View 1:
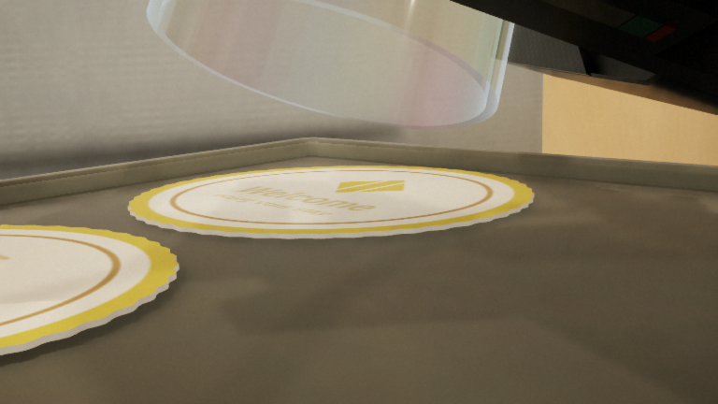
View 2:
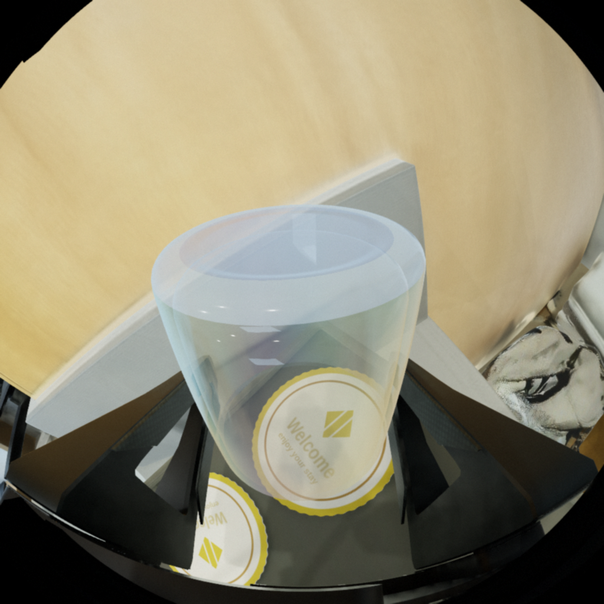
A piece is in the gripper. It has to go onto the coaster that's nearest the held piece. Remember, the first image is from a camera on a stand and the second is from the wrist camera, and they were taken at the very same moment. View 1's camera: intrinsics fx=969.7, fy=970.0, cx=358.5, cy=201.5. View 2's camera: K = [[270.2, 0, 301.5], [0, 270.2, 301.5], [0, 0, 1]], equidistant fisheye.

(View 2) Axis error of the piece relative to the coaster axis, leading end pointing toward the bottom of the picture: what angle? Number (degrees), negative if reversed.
17
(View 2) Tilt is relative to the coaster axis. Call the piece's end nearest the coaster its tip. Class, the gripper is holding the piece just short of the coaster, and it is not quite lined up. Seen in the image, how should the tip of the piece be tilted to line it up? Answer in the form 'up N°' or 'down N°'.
up 17°
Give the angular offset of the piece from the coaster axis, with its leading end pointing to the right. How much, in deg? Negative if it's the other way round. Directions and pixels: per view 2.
-18
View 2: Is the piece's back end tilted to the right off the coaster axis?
Yes
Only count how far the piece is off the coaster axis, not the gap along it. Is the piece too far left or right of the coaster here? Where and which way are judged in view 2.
left
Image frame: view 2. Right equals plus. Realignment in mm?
1 mm
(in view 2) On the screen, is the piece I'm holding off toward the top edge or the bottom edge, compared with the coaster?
top
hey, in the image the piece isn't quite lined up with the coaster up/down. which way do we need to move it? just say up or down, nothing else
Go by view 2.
down
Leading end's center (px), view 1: (322, 68)
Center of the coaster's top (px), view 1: (332, 192)
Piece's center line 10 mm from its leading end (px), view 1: (334, 21)
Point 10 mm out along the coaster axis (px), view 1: (330, 143)
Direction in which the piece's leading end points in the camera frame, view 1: [-0.25, 0.95, -0.17]
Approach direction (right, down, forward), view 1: [0.02, 0.98, 0.17]
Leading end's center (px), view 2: (301, 421)
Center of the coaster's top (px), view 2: (321, 438)
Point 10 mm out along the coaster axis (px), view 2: (314, 434)
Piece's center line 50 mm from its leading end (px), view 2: (293, 329)
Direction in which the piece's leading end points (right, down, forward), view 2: [0.04, 0.84, 0.54]
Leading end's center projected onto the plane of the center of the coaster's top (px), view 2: (319, 432)
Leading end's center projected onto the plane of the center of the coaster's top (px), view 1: (325, 190)
